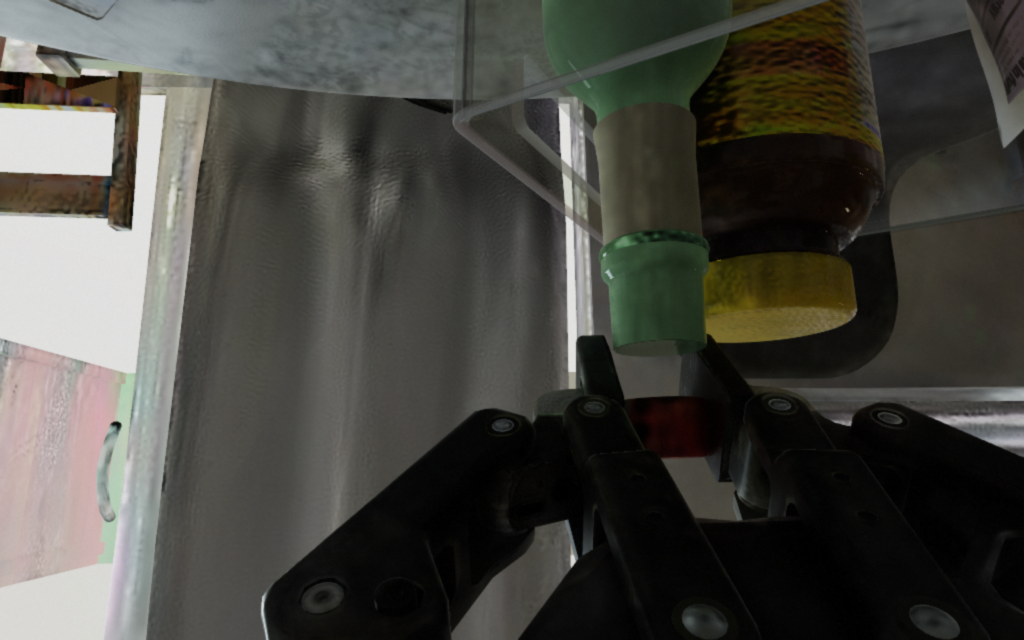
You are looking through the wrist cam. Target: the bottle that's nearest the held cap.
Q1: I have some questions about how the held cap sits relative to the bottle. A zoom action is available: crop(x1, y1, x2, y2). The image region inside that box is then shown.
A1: crop(570, 300, 740, 470)
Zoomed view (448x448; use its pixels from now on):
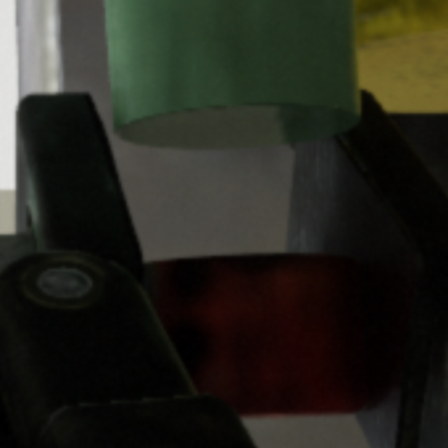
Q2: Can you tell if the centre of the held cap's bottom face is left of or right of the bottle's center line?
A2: left
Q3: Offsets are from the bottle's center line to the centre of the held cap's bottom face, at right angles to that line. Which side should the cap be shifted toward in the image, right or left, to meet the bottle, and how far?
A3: Right, 2.0 mm
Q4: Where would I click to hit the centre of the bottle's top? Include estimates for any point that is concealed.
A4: (235,129)
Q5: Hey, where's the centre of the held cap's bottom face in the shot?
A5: (221,268)
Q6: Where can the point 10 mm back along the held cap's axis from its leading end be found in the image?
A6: (230,380)
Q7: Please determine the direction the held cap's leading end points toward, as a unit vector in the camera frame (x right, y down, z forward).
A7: [-0.03, -0.97, 0.23]
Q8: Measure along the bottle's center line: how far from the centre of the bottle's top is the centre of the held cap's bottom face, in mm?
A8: 11.9 mm
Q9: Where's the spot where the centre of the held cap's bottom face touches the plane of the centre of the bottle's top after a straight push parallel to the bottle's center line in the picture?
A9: (213,139)
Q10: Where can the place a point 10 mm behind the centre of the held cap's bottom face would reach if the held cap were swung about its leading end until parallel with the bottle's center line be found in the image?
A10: (228,380)
